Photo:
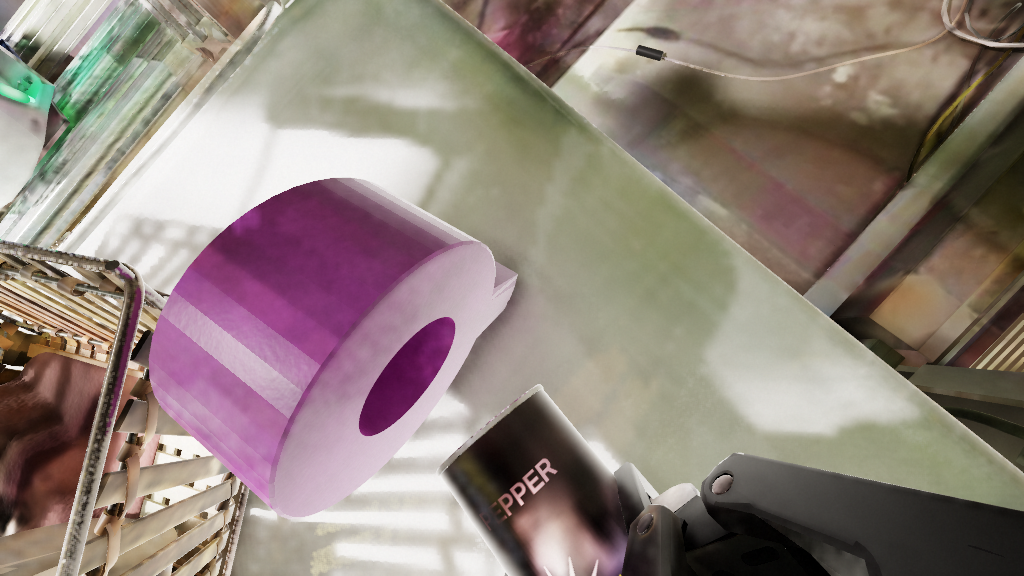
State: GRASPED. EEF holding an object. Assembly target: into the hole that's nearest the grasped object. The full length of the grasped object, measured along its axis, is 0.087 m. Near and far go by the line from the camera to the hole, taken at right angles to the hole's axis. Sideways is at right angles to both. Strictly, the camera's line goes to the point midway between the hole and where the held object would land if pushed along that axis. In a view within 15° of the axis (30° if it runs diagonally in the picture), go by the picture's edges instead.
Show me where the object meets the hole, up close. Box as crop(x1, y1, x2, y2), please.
crop(220, 116, 680, 576)
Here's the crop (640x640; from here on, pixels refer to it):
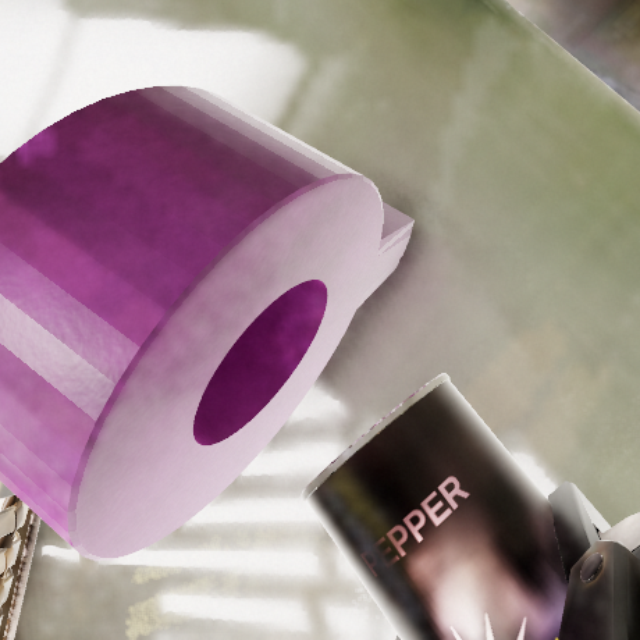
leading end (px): (376, 431)
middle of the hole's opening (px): (268, 360)
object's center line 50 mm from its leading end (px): (523, 626)
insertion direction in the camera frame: [-0.84, -0.49, 0.25]
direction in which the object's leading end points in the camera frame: [-0.63, -0.72, 0.29]
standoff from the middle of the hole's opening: 28 mm
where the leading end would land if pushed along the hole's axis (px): (283, 366)
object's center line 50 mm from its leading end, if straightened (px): (569, 565)

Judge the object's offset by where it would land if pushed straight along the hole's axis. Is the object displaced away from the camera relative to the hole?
Yes

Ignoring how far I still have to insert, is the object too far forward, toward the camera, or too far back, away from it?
It's too far back.

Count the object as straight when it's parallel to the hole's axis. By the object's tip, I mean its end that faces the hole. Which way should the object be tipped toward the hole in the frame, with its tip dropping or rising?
dropping

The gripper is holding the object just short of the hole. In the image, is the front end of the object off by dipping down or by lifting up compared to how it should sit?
up
